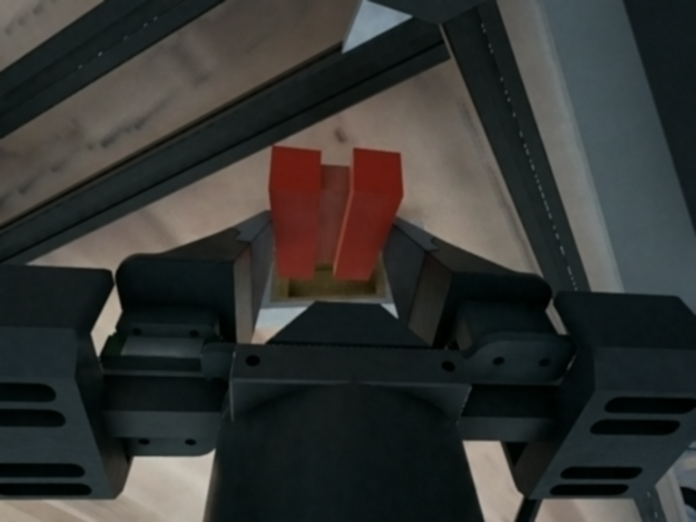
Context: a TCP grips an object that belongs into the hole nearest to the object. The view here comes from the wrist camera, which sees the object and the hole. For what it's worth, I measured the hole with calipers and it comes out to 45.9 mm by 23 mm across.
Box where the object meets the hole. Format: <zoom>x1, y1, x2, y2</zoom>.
<zoom>220, 160, 440, 380</zoom>
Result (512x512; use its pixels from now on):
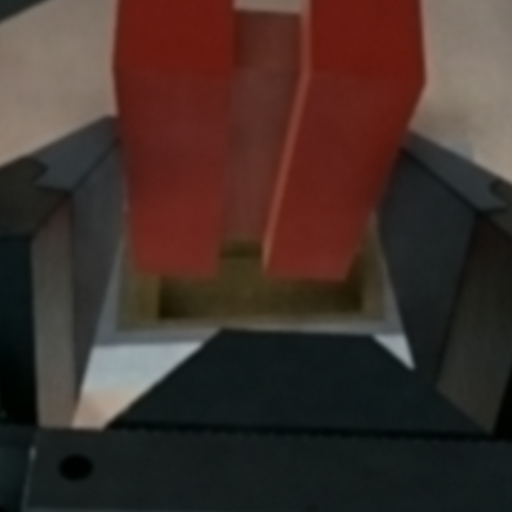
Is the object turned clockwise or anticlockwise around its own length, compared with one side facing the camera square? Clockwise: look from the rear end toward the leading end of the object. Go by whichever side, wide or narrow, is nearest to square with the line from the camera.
Anticlockwise
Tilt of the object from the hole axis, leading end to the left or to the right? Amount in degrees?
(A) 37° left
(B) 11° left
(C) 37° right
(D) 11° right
B
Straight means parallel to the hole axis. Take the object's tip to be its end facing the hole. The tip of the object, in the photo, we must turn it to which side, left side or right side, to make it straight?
right
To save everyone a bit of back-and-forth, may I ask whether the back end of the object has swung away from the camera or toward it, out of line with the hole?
Toward
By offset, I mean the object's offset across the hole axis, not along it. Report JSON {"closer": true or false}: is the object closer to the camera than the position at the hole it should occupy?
{"closer": true}
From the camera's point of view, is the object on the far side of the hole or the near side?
The near side
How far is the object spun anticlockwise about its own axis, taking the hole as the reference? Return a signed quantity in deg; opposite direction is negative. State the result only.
0
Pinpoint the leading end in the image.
(240, 236)
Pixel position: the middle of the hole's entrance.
(250, 265)
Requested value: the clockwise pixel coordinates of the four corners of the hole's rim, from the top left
(144, 221), (359, 211), (362, 311), (137, 320)
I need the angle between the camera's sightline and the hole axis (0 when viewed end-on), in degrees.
27°
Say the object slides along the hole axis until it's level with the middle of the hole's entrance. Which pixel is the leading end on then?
(250, 275)
